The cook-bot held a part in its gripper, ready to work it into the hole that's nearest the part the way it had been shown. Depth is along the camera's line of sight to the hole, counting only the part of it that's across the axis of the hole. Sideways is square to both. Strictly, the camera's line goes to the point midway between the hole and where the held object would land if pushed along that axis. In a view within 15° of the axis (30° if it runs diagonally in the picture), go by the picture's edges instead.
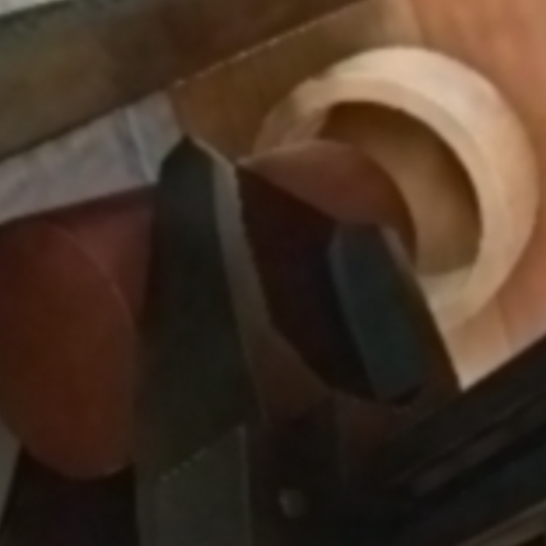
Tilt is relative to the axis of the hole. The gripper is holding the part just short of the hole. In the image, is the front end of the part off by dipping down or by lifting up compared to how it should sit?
down
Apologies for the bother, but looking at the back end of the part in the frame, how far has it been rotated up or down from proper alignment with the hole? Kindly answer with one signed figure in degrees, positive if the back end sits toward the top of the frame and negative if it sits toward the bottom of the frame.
+10°
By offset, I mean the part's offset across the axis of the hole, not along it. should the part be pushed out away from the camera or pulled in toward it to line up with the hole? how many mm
pulled in toward the camera, 3 mm
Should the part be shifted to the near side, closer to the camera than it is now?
Yes
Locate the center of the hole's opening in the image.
(368, 215)
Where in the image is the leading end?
(330, 238)
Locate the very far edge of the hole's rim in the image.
(297, 276)
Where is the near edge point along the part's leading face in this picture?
(396, 180)
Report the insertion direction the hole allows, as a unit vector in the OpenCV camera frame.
[0.58, -0.22, 0.78]
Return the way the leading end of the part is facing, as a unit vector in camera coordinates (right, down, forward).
[0.67, -0.08, 0.73]
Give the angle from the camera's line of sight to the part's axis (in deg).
36
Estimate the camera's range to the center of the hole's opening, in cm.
13.7 cm
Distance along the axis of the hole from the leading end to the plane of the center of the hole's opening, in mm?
6 mm
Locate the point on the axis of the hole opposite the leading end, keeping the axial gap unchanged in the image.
(350, 231)
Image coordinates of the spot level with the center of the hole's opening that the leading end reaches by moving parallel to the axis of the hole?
(349, 222)
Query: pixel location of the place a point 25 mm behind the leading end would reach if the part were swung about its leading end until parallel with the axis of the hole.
(232, 320)
